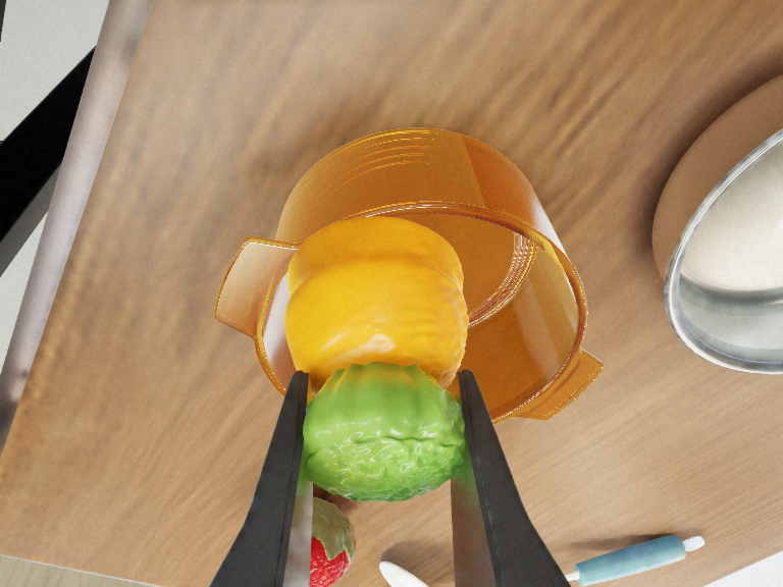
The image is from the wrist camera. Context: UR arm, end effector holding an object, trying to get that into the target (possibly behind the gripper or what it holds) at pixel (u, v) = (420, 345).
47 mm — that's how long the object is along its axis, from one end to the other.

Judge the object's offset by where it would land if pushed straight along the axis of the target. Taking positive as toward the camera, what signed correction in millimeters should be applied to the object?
-27 mm
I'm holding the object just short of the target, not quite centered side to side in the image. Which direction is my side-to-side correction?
Rightward.
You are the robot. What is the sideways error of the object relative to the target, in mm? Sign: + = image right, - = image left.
-9 mm
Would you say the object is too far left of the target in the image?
Yes
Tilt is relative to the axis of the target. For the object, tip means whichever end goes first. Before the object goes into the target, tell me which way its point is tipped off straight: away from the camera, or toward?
Toward
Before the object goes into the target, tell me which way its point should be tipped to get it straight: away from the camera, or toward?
Away
